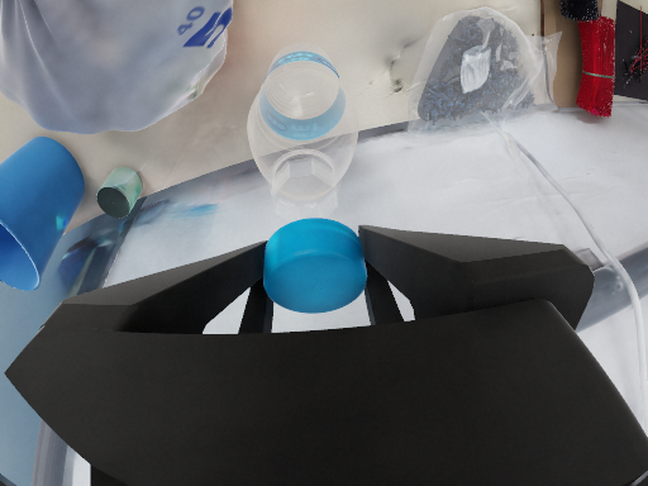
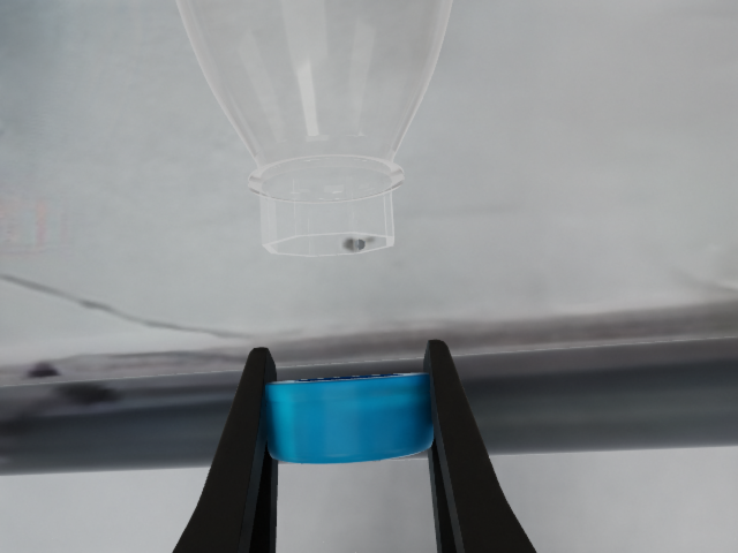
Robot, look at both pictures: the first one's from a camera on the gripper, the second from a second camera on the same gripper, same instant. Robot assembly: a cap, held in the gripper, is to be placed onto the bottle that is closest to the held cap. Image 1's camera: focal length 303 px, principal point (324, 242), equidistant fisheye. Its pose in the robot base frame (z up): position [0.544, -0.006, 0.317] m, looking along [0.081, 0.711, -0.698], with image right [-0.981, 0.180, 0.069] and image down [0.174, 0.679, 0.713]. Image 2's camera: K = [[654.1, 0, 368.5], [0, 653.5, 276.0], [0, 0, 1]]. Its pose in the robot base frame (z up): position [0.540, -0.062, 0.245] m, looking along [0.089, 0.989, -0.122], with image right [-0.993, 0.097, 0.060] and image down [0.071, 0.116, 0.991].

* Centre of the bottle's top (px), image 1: (305, 200)
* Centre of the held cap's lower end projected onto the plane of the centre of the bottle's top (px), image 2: (340, 247)
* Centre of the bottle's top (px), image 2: (330, 245)
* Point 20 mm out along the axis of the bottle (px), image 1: (306, 235)
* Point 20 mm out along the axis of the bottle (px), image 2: (335, 346)
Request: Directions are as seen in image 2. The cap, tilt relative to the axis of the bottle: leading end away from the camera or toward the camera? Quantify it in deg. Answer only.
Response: Away, 1°
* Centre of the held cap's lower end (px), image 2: (347, 377)
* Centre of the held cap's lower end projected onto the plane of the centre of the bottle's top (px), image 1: (310, 205)
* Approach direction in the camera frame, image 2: [-0.06, -0.99, 0.12]
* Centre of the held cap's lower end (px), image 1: (313, 254)
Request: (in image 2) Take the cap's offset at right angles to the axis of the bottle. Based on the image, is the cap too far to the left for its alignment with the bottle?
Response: No
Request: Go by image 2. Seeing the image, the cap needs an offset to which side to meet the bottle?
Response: The left
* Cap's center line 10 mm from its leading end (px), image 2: (350, 429)
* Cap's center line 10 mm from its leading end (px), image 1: (315, 277)
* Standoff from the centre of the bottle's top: 26.2 mm
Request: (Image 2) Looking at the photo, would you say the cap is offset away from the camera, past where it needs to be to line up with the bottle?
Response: Yes
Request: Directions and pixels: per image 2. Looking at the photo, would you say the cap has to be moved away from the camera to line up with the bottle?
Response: No
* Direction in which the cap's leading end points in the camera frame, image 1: [-0.07, -0.71, 0.71]
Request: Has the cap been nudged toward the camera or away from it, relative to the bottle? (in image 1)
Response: Away from it
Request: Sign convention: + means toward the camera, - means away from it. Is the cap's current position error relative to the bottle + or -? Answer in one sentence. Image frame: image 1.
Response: The error is -.
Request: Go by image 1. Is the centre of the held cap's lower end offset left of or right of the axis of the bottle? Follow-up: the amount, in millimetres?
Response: Right, 2.1 mm
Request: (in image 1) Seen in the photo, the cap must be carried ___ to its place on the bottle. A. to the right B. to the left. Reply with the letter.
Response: B
